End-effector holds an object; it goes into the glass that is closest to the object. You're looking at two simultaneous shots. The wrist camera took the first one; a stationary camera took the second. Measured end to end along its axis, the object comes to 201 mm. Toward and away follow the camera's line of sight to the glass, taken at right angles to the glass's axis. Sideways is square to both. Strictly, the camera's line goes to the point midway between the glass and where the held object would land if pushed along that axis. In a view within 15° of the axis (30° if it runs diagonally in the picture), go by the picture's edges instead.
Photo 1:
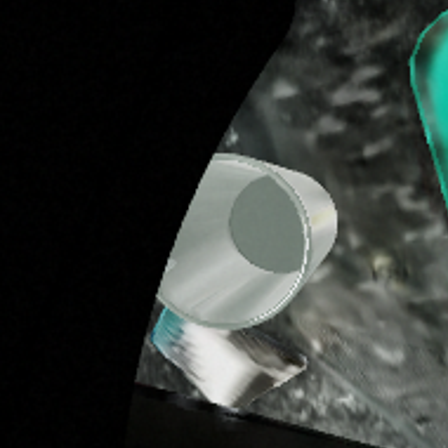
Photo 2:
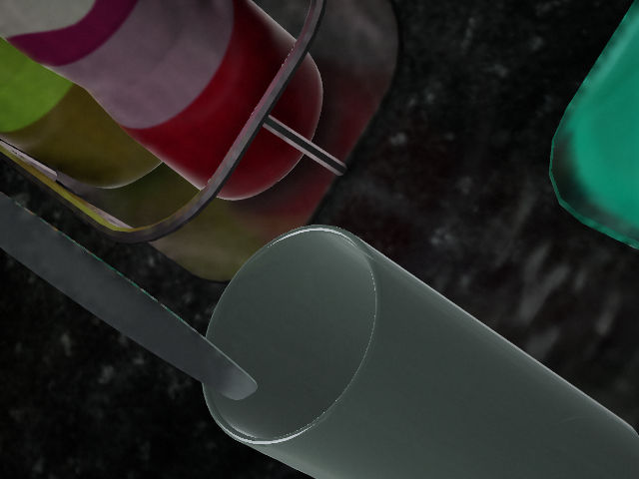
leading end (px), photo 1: (167,258)
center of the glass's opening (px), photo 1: (218,242)
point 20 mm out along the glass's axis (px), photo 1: (203,247)
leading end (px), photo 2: (249,394)
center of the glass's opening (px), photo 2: (288,332)
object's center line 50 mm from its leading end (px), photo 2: (130,315)
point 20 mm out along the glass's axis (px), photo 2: (242,307)
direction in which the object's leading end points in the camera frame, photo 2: [0.62, 0.46, 0.63]
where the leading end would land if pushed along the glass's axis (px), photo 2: (256,397)
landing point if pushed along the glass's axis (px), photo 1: (169,258)
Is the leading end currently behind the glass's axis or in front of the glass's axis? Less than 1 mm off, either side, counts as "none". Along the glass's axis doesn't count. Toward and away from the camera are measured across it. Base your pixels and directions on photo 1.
behind
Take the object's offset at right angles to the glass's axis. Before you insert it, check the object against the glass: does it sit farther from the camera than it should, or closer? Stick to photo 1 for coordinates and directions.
Farther
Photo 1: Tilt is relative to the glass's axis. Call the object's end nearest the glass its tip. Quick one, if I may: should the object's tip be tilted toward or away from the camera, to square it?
Toward
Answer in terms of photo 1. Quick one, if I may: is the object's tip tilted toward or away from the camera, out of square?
Away
